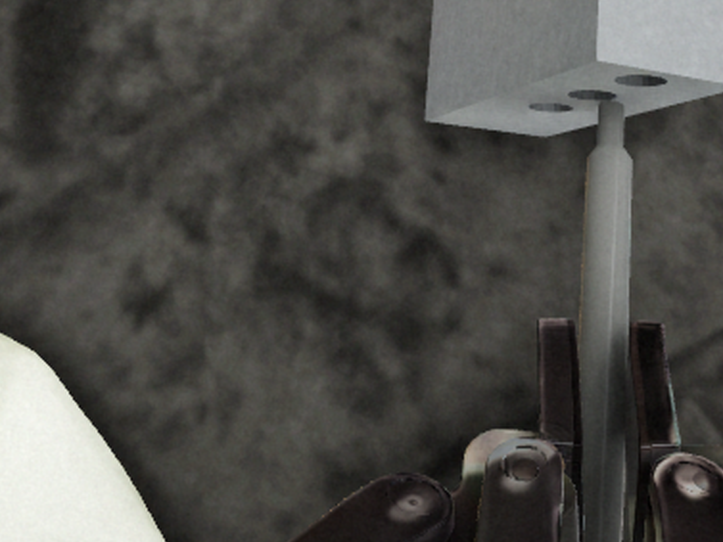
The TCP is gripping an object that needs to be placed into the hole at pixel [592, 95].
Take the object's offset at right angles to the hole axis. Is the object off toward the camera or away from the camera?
away from the camera
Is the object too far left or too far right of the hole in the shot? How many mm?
Right, 4.4 mm
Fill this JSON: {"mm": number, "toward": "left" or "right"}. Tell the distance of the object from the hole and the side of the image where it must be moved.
{"mm": 4.4, "toward": "left"}
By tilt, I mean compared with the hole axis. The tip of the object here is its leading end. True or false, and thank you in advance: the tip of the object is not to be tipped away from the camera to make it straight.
True
